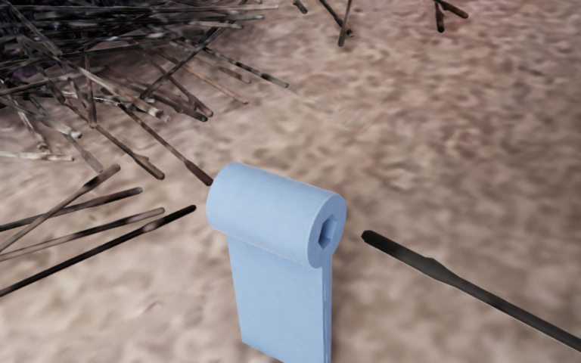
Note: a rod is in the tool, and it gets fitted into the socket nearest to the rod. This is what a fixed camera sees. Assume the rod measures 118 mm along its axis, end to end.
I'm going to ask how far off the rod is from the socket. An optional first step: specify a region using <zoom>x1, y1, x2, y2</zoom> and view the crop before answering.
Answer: <zoom>260, 113, 510, 363</zoom>
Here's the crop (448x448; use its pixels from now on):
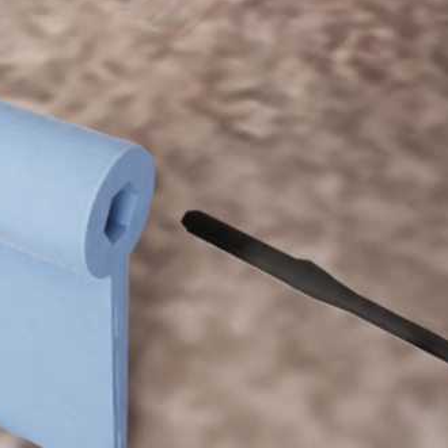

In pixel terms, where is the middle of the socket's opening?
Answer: [121, 213]

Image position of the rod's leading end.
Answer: [184, 216]

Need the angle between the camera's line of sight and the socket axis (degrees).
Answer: 66 degrees

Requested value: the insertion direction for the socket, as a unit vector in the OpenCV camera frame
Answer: [-0.84, -0.27, 0.48]

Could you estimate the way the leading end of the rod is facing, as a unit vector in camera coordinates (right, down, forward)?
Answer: [-0.84, -0.43, 0.33]

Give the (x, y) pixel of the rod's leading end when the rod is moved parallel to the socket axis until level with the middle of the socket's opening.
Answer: [120, 194]

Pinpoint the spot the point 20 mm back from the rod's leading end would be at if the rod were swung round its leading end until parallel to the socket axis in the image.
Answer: [322, 264]

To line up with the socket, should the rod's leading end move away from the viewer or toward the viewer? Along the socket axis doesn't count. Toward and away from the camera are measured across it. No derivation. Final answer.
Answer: away

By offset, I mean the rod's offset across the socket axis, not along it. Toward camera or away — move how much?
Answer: 2.5 mm away from the camera.

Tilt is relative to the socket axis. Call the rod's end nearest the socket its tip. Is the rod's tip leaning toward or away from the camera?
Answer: It's leaning toward the camera.

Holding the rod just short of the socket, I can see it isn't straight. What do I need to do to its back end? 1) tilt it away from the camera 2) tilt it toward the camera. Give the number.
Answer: 2

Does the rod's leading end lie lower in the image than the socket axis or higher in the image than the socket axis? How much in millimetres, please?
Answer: higher, 2.5 mm

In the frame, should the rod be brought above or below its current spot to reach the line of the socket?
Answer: Below

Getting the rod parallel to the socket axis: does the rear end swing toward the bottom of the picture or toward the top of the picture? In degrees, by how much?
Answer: up, 8 degrees

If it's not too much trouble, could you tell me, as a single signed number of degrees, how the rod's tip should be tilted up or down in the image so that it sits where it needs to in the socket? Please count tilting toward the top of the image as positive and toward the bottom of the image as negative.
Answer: -8°
